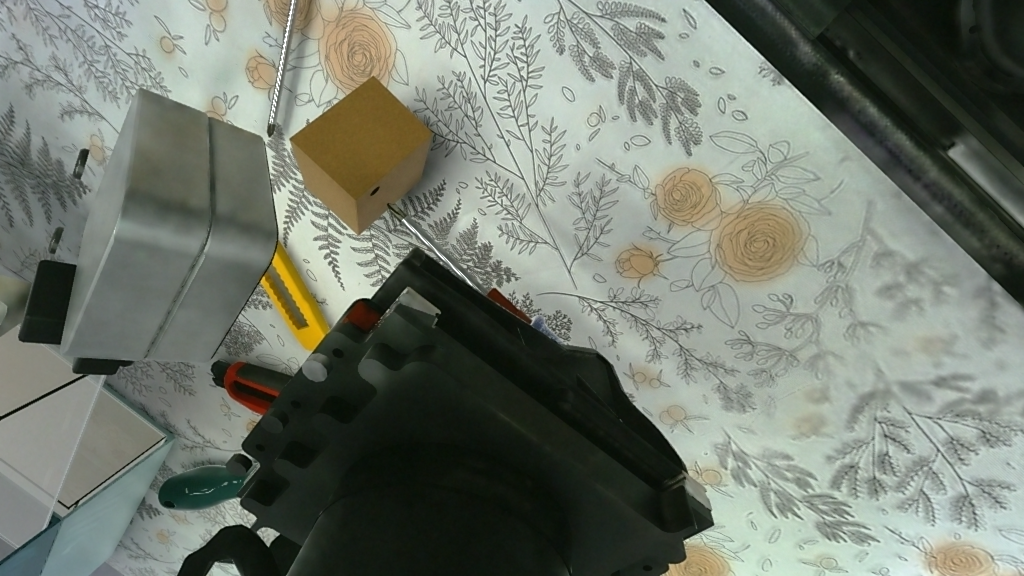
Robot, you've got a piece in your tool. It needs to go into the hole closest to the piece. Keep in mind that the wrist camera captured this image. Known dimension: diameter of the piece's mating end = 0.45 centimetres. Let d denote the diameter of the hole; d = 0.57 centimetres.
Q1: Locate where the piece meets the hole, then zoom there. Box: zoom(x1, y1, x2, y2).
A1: zoom(330, 160, 430, 260)
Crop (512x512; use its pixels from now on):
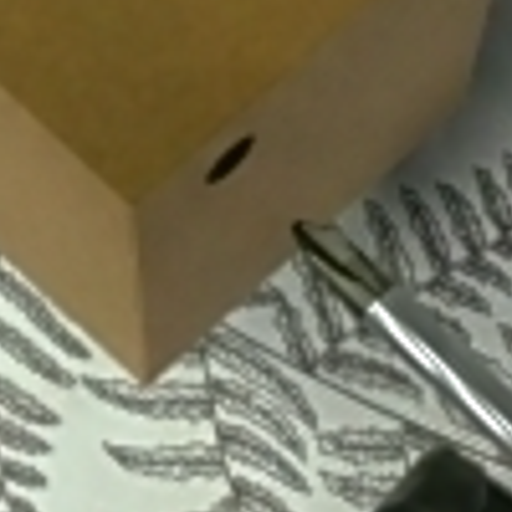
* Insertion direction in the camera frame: [-0.72, -0.68, -0.10]
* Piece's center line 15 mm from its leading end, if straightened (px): (427, 347)
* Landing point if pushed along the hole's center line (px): (234, 167)
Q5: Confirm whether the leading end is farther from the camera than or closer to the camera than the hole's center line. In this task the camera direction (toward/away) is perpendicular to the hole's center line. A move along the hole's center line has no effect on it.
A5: Farther
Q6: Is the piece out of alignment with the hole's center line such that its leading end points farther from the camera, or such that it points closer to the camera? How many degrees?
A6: 2 deg farther
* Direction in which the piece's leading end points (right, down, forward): [-0.73, -0.68, -0.06]
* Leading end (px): (294, 222)
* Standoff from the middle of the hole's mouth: 7 mm
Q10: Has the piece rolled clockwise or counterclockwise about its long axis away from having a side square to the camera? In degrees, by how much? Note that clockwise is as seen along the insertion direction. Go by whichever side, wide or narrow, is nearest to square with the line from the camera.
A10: Unclear from this view: somewhere between 42 deg clockwise and 3 deg counterclockwise. I'd look again from closer, or from another side.
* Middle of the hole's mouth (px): (230, 159)
